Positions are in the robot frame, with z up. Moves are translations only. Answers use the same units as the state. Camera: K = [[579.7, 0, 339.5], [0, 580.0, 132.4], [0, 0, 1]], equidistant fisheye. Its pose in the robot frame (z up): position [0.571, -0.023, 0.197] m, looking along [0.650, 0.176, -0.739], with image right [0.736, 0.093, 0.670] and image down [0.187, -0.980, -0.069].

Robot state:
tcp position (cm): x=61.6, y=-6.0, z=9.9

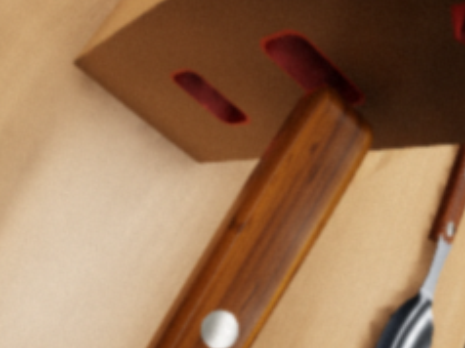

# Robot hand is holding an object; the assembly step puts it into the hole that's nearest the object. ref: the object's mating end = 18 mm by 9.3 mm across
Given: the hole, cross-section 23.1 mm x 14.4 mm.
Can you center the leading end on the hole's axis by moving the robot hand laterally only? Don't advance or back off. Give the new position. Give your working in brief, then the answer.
Now at x=61.6, y=-6.0, z=9.9
Move by x=-0.8, y=0.4, z=-0.4
x: 61.6 - 0.8 = 60.8
y: -6.0 + 0.4 = -5.6
z: 9.9 - 0.4 = 9.5
=> x=60.8, y=-5.6, z=9.5
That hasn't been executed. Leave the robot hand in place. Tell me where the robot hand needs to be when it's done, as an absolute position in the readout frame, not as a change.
x=61.6, y=-6.0, z=9.9
